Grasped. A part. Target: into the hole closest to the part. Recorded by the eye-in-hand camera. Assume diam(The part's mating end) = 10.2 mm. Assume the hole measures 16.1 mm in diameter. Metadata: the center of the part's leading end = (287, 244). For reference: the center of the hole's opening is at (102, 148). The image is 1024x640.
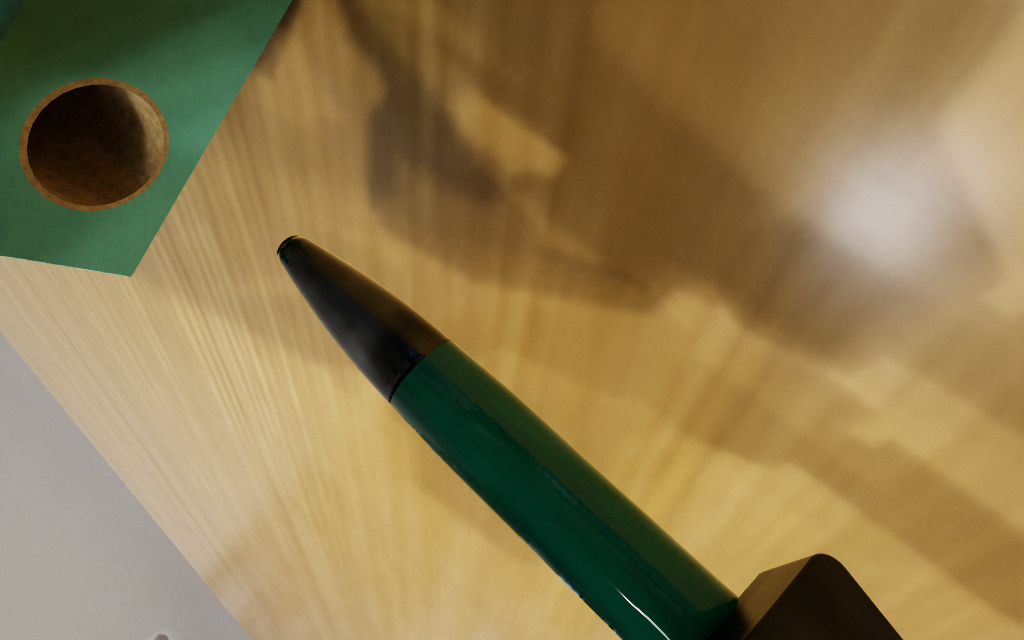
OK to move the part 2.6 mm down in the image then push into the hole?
Not yet. Tilt the part's tail end 9° up in the image, pivoting on its leading end. Then make that move, and guide it straight in.
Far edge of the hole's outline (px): (150, 178)
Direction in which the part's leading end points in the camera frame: [-0.74, -0.65, 0.19]
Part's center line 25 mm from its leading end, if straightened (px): (463, 359)
